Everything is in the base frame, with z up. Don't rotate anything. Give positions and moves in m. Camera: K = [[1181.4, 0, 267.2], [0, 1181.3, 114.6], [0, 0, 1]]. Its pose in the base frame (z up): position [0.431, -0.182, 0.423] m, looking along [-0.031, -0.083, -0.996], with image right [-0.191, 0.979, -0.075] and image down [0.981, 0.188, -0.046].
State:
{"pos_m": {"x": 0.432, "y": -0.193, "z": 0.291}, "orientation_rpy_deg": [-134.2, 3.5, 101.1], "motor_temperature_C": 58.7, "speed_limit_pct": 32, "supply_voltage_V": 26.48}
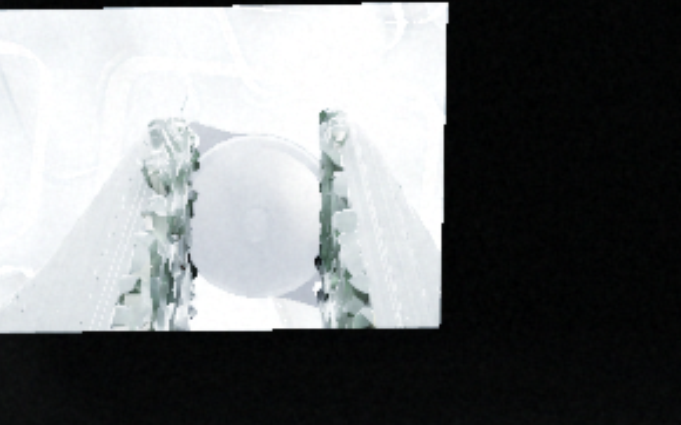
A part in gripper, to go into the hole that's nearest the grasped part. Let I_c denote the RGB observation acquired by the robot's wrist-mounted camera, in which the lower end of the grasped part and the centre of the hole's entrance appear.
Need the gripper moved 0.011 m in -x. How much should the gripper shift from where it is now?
{"x": -0.011, "y": 0.000, "z": 0.000}
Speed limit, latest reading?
32%
